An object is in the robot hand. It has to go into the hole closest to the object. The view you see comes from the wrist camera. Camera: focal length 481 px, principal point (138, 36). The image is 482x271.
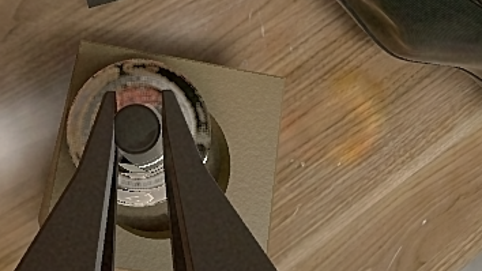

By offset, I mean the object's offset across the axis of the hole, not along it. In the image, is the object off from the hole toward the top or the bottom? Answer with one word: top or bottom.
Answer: top
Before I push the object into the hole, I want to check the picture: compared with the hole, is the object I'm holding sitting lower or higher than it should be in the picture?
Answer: higher
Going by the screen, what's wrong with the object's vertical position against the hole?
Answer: It's high
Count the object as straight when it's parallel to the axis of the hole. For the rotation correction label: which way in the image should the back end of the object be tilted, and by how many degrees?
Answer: Right, 6.5°
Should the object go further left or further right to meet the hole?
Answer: right
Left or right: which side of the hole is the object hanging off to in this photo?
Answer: left
